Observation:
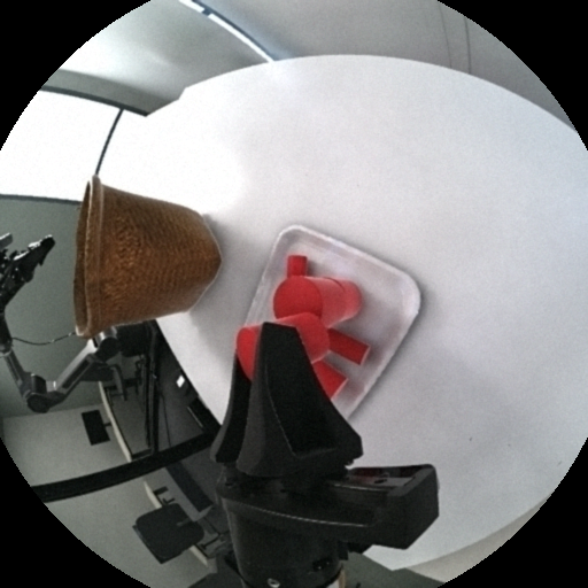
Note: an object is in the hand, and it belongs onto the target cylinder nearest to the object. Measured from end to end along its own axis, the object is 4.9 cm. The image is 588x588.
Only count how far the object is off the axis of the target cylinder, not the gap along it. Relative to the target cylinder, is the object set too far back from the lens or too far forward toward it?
Too far forward toward the lens, 10 mm.
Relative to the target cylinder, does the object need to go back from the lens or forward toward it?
Back from the lens, 10 mm.
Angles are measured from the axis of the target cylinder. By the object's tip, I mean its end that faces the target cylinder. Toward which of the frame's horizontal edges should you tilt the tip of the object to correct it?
Toward the bottom edge
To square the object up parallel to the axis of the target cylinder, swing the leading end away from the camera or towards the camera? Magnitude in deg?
14.8° away
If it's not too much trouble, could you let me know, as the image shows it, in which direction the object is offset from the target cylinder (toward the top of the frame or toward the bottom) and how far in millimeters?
Toward the bottom of the frame, 24 mm
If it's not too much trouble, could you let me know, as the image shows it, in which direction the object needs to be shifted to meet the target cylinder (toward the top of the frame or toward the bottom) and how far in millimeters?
Toward the top of the frame, 24 mm
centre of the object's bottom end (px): (310, 336)
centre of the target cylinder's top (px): (295, 305)
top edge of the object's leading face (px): (304, 312)
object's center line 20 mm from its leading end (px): (288, 344)
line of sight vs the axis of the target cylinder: 33.8°
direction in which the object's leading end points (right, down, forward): [0.74, -0.12, 0.67]
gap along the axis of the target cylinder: 5 mm
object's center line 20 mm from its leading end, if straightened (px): (294, 342)
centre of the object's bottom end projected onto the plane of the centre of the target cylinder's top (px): (313, 335)
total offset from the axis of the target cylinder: 26 mm
